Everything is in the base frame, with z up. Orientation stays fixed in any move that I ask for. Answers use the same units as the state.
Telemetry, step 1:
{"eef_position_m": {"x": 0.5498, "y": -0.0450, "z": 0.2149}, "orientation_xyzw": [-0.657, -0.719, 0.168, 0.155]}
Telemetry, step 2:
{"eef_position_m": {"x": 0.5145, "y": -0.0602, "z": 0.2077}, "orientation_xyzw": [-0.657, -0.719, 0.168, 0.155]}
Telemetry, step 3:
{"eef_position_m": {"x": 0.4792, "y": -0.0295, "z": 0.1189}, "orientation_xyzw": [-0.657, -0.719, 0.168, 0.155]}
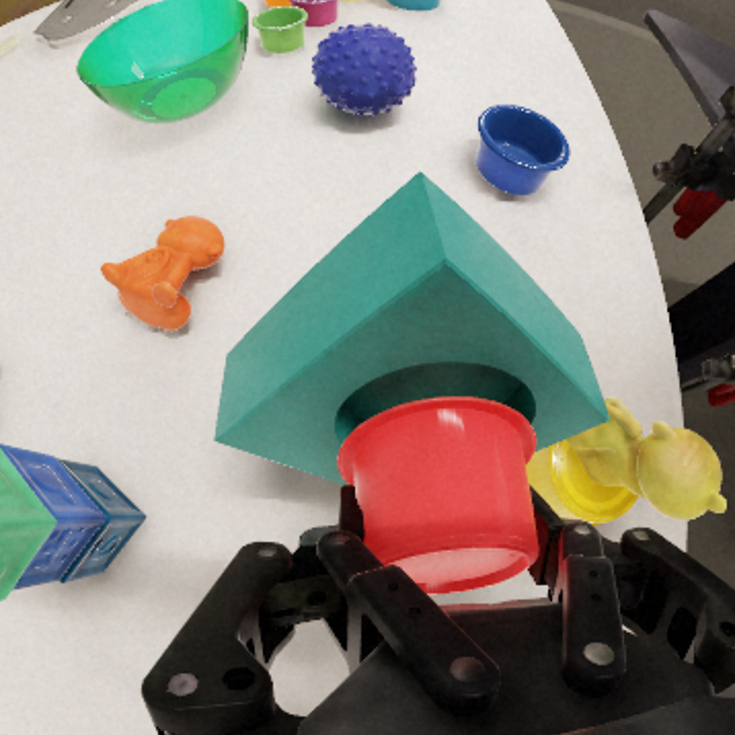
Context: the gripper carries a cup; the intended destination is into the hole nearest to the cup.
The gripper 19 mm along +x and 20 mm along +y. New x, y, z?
{"x": 0.4982, "y": -0.0095, "z": 0.1189}

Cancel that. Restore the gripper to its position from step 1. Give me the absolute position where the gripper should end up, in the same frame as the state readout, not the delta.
{"x": 0.5498, "y": -0.0450, "z": 0.2149}
